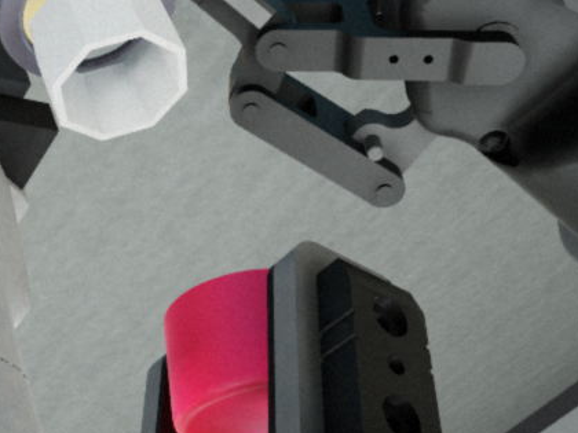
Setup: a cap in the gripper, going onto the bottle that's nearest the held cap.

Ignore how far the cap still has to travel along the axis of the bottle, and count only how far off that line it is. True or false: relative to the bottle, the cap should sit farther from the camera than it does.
False

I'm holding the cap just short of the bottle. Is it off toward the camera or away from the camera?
It's off away from the camera.

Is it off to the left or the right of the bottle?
right

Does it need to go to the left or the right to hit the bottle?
left

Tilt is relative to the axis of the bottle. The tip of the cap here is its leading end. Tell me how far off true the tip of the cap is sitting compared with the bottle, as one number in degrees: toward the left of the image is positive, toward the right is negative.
-14°
